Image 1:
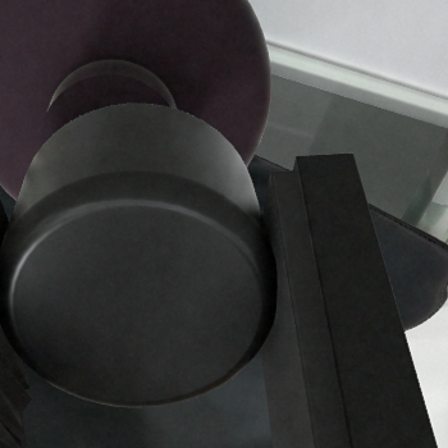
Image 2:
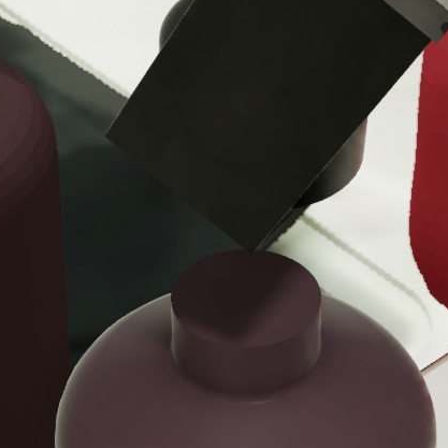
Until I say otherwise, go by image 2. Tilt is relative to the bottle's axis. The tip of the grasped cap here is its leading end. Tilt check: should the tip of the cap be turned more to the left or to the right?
right
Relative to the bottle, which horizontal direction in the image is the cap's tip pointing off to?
Left
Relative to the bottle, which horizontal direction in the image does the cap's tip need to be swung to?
Right
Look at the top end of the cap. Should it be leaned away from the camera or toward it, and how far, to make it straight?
Away from the camera, 2 degrees
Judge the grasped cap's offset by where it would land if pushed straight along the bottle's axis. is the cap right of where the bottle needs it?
yes
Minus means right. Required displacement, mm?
2 mm
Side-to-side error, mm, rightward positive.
2 mm
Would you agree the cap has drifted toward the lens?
No
